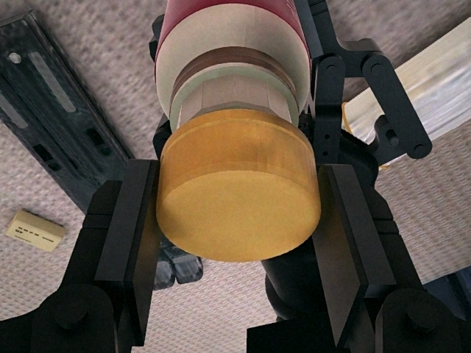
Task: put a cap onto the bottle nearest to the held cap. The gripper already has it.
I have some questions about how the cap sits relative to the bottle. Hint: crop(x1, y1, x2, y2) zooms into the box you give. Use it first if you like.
crop(120, 80, 330, 290)
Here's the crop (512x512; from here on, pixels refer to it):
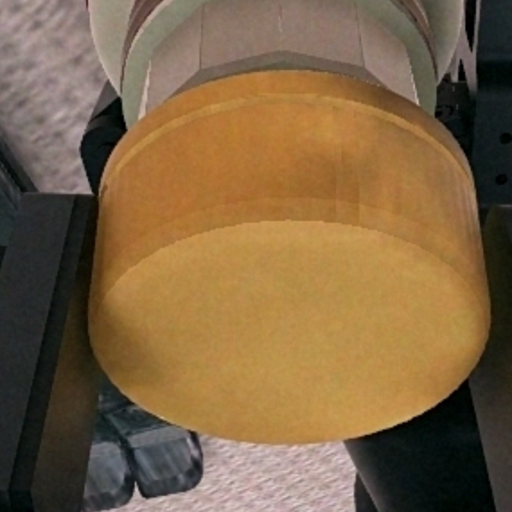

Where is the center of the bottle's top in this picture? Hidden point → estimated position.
[282, 176]

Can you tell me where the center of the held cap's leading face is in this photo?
[286, 210]

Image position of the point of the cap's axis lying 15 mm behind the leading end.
[288, 325]

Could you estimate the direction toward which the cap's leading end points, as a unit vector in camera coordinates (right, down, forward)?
[-0.01, -0.76, 0.65]

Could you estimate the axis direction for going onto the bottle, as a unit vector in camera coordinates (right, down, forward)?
[-0.02, -0.68, 0.73]

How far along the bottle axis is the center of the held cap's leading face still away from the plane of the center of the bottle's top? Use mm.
7.7 mm

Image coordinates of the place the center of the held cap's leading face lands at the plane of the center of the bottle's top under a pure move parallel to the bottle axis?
[285, 165]

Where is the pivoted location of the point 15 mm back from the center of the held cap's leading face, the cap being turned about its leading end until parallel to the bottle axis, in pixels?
[291, 313]

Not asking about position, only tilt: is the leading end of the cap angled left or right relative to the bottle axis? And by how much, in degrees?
right, 1 deg

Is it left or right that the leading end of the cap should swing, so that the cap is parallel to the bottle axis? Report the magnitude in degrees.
left, 1 deg

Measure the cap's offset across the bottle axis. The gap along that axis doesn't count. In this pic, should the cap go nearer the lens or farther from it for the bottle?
Farther

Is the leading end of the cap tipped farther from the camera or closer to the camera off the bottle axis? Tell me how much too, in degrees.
closer, 7 deg

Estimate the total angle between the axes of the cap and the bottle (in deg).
7 deg
